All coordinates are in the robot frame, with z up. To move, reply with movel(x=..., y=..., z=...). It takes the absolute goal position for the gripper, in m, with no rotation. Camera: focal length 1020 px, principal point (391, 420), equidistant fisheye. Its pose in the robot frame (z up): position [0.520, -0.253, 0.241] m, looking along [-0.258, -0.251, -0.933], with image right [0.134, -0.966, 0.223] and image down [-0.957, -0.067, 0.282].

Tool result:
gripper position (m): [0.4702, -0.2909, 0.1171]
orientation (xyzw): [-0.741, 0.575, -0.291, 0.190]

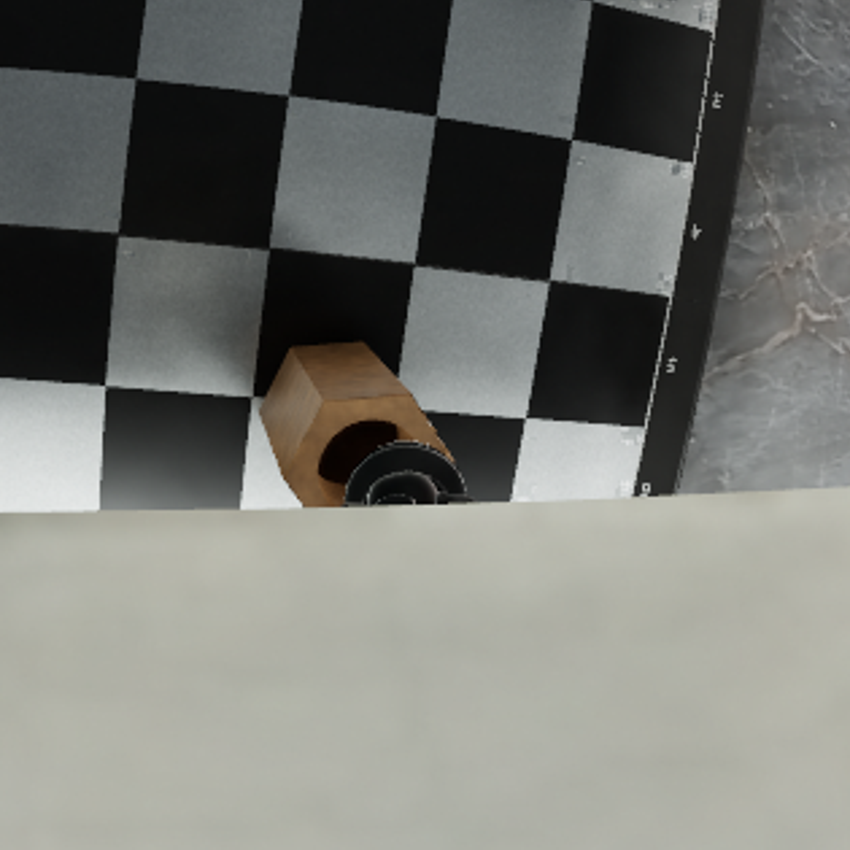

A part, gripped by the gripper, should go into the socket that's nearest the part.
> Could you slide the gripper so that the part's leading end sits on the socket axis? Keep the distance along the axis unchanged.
movel(x=0.4646, y=-0.2915, z=0.1171)
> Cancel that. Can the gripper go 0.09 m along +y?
movel(x=0.4702, y=-0.2009, z=0.1171)
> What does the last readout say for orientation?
[-0.741, 0.575, -0.291, 0.190]
